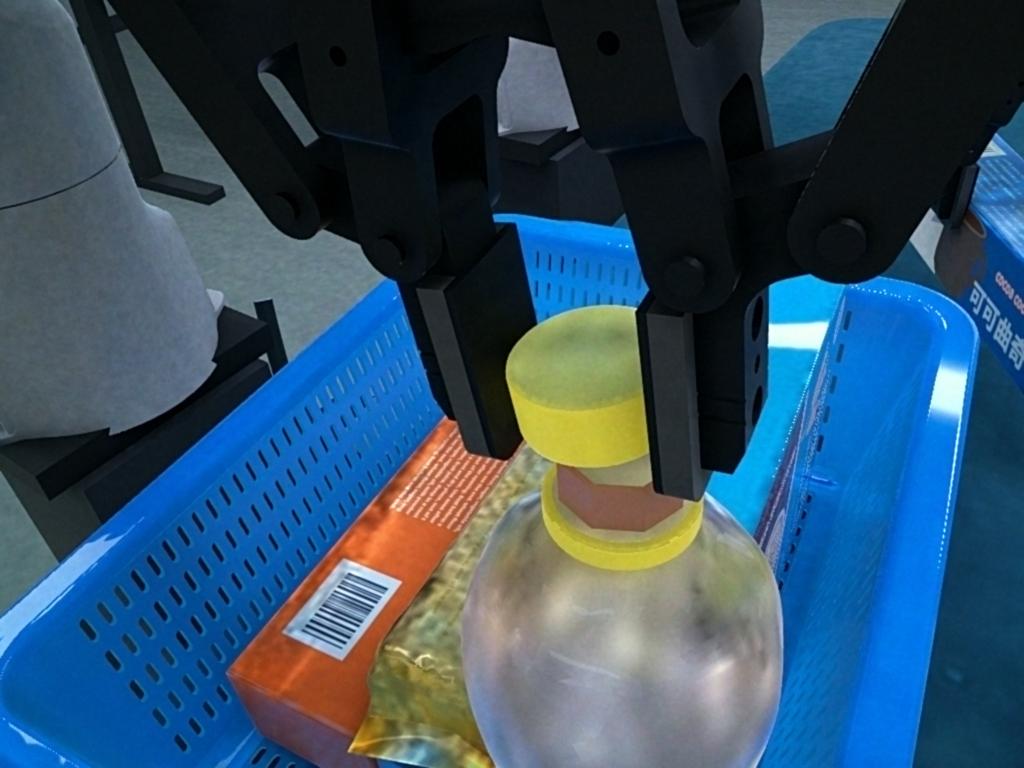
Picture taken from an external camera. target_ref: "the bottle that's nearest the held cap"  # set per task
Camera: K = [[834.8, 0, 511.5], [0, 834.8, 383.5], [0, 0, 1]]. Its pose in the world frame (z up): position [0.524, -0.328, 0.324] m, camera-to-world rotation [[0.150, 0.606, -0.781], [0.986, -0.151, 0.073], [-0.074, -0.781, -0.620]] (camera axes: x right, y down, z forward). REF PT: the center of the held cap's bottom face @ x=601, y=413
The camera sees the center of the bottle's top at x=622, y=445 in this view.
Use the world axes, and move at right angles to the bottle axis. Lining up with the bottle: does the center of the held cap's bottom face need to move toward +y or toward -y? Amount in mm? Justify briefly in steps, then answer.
Move to the right ≈ 3.6 mm, along [0.24, 0.97, 0.00]
Move further from the camera ≈ -2.1 mm, along [-0.97, 0.24, 0.00]
y: 3.6 × 0.97 + -2.1 × 0.24 = 3.0 mm
=> +y, 3.0 mm
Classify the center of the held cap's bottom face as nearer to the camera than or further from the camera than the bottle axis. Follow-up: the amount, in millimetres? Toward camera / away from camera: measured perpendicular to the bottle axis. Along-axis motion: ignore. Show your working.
Leading end at x=601, y=413, bottle at x=622, y=445
Gap along the axis ≈ 5.7 mm
Pushed straight on, it lands at x=602, y=437
Its miss has a component of 8.1 px further from the camera
Scale that way ≈ 3.79 px/mm
Offset = 8.1 / 3.79 = 2.1 mm
=> further, 2.1 mm
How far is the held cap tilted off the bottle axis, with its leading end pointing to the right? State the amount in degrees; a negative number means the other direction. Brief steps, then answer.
Leading end at x=601, y=413
10 mm back along its center line: x=593, y=368
If it were straight, that would be at x=601, y=368
The difference has a component of 8.0 px to the left
At about 5.95 px/mm, that's 8.0 / 5.95 = 1.3 mm
Its top leans asin(1.3 / 10) = 7° that way, so its leading end points to the right
=> +7
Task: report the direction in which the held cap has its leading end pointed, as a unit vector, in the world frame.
[0.04, 0.13, -0.99]
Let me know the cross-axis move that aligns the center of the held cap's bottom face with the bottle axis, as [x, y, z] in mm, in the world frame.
[3.0, 2.9, 0.0]
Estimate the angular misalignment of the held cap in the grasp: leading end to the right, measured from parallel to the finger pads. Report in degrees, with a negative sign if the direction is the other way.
+1
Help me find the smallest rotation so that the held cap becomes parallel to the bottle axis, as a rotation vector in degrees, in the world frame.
[-7, 2, 0]
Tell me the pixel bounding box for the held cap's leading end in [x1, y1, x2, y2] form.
[520, 362, 686, 471]
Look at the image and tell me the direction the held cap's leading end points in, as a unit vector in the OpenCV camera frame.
[0.21, 0.78, 0.59]
